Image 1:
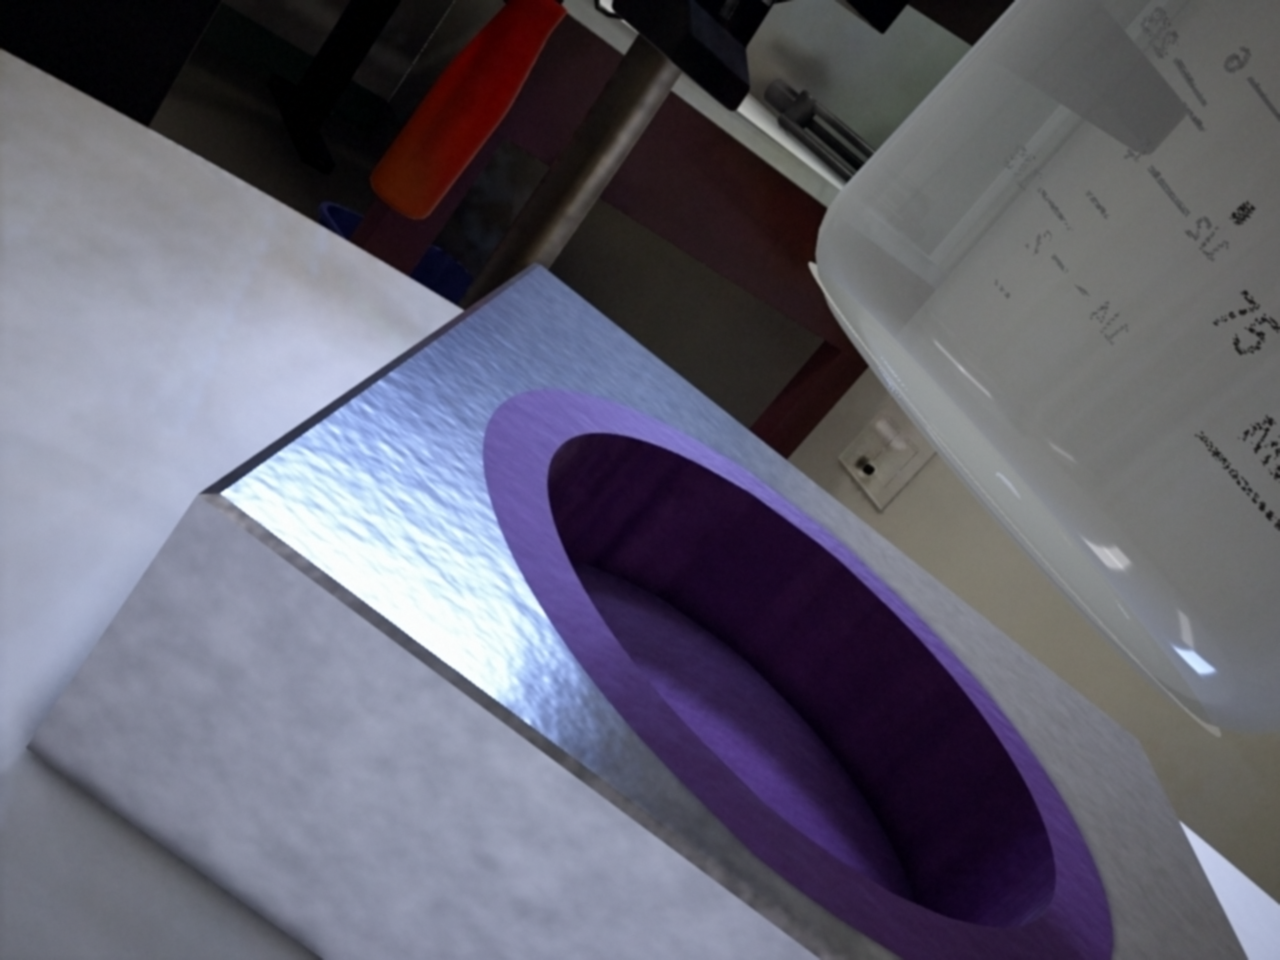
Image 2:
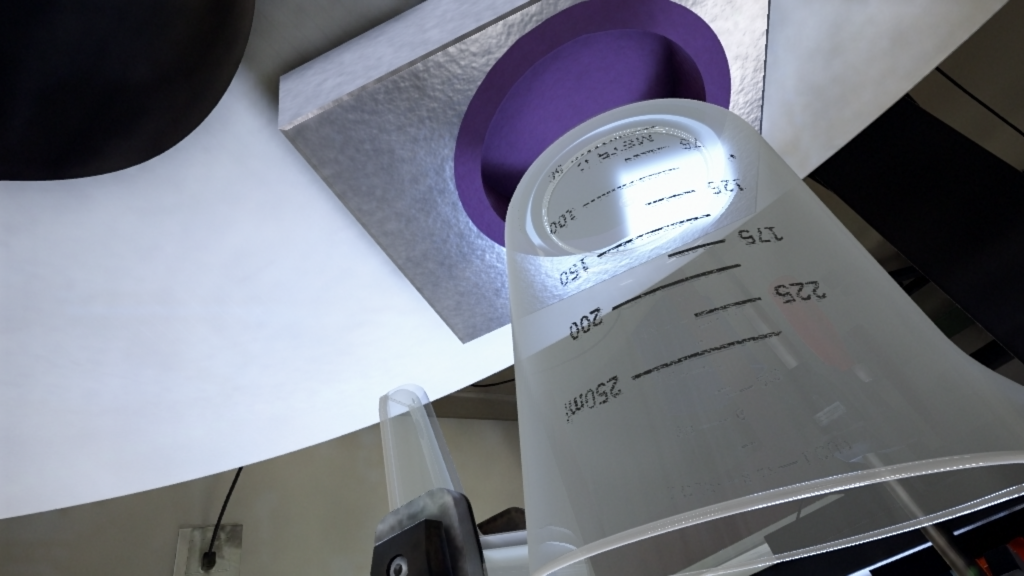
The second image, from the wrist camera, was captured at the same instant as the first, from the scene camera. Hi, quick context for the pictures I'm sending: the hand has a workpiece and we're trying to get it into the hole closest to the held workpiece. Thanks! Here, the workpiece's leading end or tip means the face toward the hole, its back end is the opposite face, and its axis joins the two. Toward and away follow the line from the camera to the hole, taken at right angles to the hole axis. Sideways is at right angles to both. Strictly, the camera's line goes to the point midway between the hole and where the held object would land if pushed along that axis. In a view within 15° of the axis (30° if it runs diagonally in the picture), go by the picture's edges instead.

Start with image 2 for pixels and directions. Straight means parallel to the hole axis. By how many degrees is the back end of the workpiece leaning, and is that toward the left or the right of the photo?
8.6°, toward the left.

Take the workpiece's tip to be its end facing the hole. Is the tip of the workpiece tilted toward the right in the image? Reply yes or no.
yes

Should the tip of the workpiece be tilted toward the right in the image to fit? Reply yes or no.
no

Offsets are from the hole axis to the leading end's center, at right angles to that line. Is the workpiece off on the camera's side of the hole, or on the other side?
the camera's side

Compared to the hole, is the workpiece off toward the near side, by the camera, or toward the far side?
Toward the near side, 5.6 mm.

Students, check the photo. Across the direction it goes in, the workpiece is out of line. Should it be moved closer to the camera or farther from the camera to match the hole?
Farther
